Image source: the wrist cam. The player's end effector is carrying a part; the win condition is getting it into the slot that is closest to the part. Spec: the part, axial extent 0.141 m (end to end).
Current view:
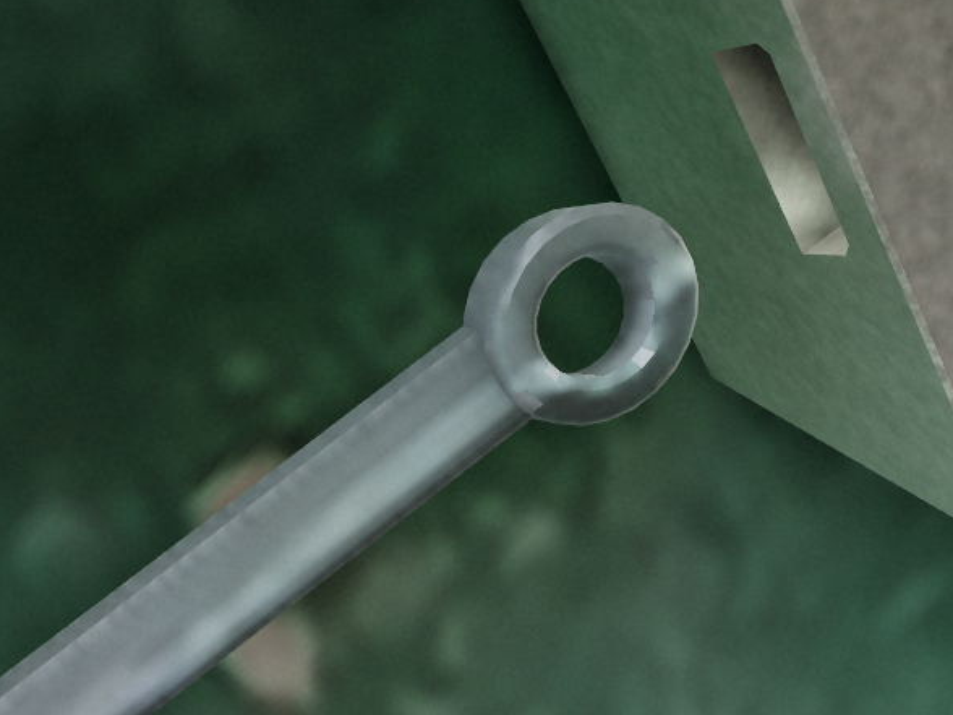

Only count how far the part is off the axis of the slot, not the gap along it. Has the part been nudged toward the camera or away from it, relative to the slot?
Away from it
